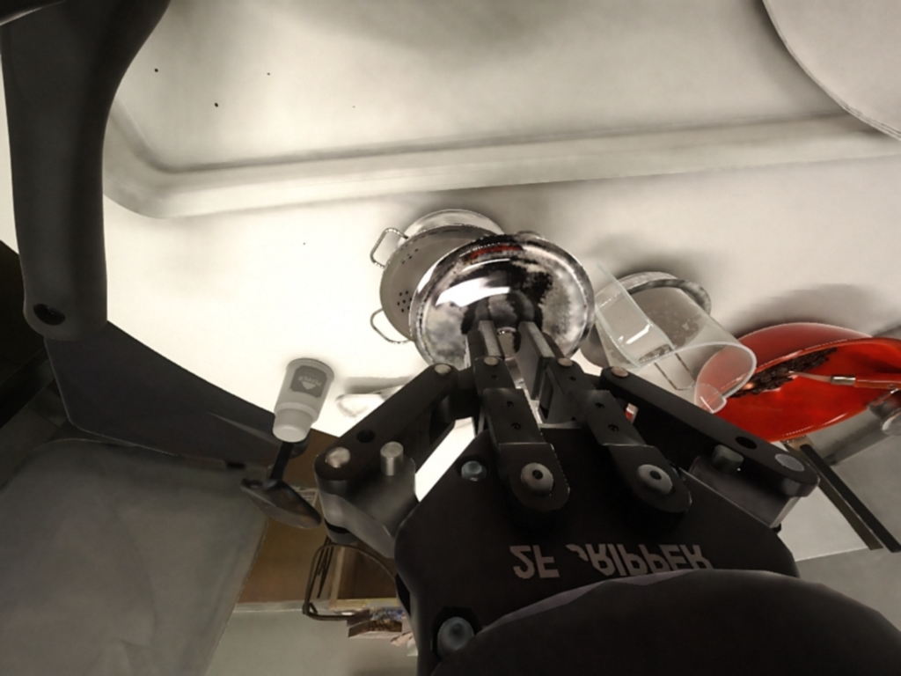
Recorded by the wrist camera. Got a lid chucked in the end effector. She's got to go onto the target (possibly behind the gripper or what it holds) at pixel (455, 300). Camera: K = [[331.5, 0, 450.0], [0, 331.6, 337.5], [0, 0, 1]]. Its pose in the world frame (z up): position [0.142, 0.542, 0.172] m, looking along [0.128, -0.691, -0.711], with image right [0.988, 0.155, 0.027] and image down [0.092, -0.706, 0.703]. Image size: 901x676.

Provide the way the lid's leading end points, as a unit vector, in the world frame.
[0.03, -0.14, -0.99]

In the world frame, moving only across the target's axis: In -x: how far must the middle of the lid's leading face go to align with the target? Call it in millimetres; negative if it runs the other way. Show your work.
Move right ≈ -25.2 mm, along [0.95, 0.30, 0.00]
Move away from the camera ≈ 15.9 mm, along [0.30, -0.95, 0.00]
x: -25.2 × 0.95 + 15.9 × 0.3 = -19.2 mm
=> +19.2

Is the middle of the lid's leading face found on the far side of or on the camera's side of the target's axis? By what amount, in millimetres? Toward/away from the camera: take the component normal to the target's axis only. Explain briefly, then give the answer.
Leading end at [500, 323], target at [455, 300]
Gap along the axis ≈ 44.9 mm
Pushed straight on, it lands at [491, 275]
Its miss has a component of 19.9 px towards the camera
Scale that way ≈ 1.25 px/mm
Offset = 19.9 / 1.25 = 15.9 mm
=> camera's side, 15.9 mm

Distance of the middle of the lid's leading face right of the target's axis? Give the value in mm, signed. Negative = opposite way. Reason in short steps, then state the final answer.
Leading end at [500, 323], target at [455, 300]
Gap along the axis ≈ 44.9 mm
Pushed straight on, it lands at [491, 275]
Its miss has a component of 38.8 px right
Scale that way ≈ 1.54 px/mm
Offset = 38.8 / 1.54 = 25.2 mm
=> +25.2

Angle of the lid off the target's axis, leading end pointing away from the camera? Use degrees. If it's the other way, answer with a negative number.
+8

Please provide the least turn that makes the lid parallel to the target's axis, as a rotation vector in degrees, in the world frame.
[8, 2, 0]

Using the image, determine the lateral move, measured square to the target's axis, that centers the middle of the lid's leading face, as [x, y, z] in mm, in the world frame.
[-19.3, -22.7, 0.0]

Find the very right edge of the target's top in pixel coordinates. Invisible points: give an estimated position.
[531, 290]

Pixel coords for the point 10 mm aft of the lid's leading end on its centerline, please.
[503, 334]

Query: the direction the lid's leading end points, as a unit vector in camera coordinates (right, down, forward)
[-0.02, -0.60, 0.80]
